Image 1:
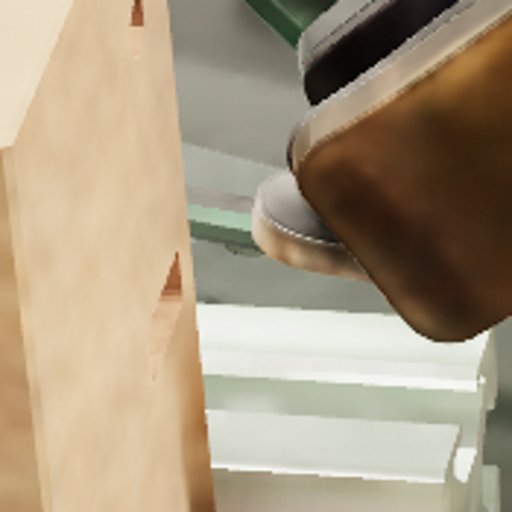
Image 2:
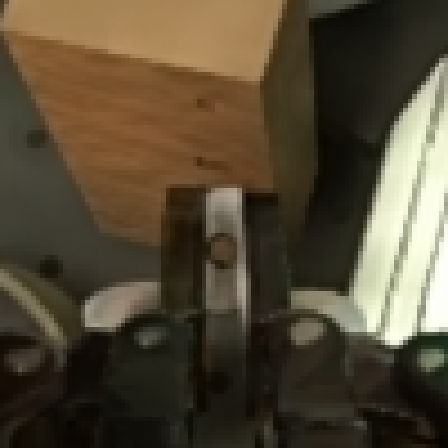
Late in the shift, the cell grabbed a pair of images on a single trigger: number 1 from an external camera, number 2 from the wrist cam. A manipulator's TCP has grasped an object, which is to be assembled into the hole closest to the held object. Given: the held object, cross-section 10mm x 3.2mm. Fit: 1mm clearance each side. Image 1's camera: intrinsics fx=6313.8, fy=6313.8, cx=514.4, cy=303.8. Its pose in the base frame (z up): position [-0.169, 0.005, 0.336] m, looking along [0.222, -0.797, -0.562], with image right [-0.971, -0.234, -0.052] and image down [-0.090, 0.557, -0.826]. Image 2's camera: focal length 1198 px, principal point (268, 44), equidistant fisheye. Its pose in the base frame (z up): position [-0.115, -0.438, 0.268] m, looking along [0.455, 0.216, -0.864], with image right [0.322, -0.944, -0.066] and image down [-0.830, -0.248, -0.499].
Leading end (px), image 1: (254, 211)
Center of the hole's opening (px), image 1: (165, 316)
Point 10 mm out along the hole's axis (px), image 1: (289, 322)
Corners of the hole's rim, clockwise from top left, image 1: (178, 247), (183, 300), (152, 385), (147, 331)
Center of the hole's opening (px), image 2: (225, 168)
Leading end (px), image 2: (225, 187)
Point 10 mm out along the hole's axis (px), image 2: (211, 214)
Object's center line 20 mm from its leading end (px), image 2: (221, 295)
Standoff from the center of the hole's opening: 7.2 mm
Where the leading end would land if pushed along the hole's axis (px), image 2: (235, 153)
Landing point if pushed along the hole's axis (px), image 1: (164, 206)
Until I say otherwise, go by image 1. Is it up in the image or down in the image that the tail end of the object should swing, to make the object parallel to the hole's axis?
Up
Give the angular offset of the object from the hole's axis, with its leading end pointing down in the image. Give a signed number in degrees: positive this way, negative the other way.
-8
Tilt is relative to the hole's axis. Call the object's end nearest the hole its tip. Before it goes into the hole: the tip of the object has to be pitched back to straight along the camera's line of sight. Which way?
Away from the lens
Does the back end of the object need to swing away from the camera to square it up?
No
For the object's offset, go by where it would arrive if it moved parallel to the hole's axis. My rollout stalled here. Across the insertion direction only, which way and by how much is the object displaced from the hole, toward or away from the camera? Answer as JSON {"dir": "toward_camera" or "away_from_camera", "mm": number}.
{"dir": "toward_camera", "mm": 2.3}
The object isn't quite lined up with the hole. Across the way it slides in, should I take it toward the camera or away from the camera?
away
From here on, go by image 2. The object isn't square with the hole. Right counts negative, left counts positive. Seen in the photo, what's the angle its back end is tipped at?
-14°
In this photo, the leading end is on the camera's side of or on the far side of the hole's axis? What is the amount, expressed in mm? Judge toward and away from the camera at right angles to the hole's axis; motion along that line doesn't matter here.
Camera's side, 8.8 mm
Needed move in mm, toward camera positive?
-8.8 mm
